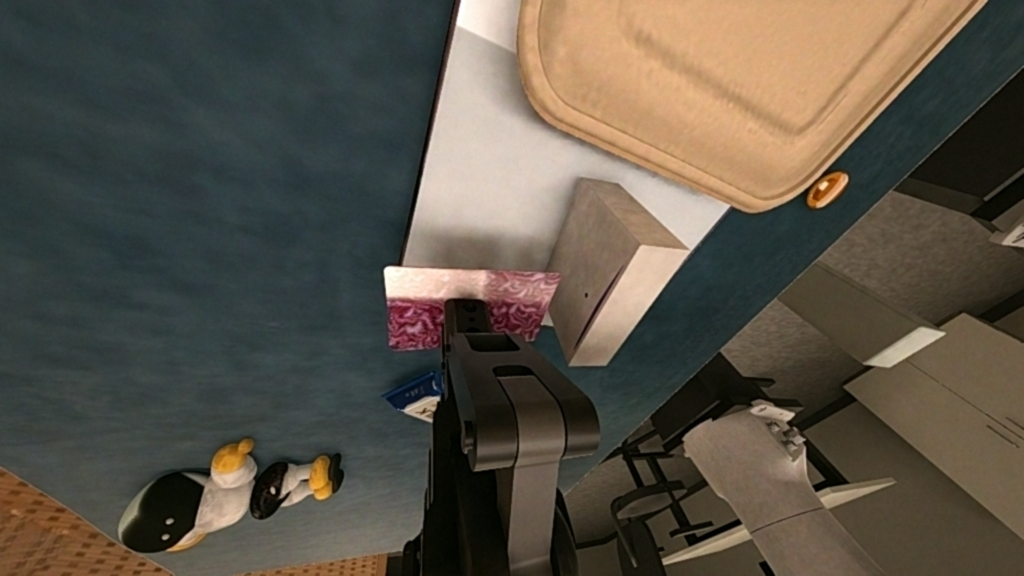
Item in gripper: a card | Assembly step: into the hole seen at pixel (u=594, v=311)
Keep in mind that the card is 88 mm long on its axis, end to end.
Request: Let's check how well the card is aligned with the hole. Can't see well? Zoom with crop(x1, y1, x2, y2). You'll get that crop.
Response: crop(350, 80, 680, 410)
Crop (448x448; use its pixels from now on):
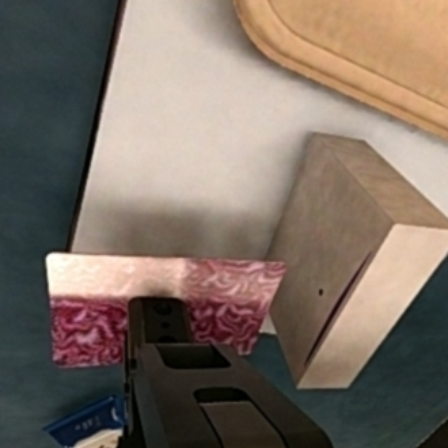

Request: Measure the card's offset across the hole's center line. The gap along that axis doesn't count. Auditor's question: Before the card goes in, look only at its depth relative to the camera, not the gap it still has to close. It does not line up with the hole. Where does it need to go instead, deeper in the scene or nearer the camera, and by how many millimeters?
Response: Nearer the camera, 19.5 mm

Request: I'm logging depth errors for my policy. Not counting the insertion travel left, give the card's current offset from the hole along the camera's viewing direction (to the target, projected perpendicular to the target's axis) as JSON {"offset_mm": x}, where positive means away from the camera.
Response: {"offset_mm": 19.5}

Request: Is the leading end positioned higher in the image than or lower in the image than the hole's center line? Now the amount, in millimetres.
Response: 0.0 mm

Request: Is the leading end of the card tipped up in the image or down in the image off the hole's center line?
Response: Up

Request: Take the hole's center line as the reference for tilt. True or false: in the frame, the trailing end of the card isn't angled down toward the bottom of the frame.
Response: False
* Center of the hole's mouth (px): (332,314)
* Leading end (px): (267,311)
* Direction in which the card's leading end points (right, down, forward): [0.96, 0.02, 0.29]
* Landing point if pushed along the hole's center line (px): (308,313)
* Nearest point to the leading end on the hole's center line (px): (287,312)
